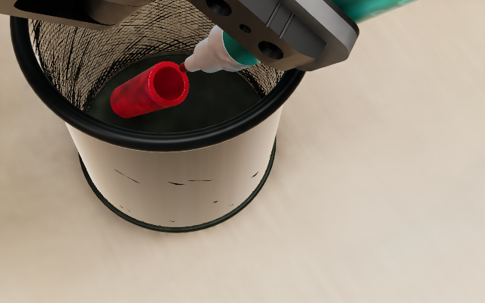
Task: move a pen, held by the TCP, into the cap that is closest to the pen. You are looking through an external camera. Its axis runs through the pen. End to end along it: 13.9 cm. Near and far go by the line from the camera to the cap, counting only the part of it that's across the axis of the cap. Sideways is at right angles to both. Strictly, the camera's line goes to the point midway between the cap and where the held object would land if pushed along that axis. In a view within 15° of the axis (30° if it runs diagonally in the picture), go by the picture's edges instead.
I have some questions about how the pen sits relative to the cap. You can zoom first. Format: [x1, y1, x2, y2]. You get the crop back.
[140, 10, 250, 120]
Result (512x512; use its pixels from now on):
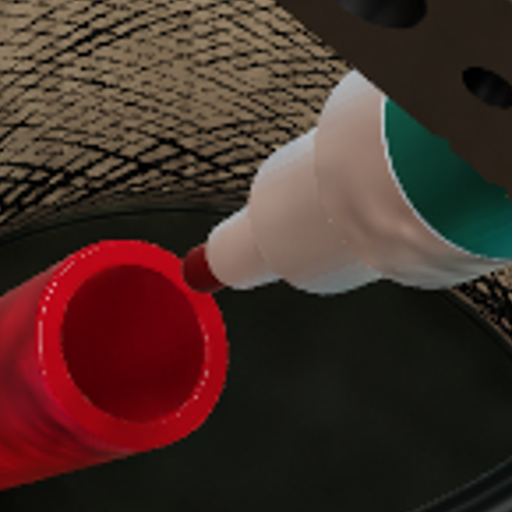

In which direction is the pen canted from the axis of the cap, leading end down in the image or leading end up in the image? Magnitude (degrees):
0°
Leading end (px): [195, 274]
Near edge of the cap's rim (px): [69, 371]
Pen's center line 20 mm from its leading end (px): [317, 217]
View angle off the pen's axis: 28°
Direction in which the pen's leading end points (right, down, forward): [-0.51, 0.09, 0.86]
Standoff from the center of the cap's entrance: 11.1 mm
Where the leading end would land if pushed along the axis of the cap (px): [132, 301]
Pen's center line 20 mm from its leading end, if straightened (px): [321, 218]
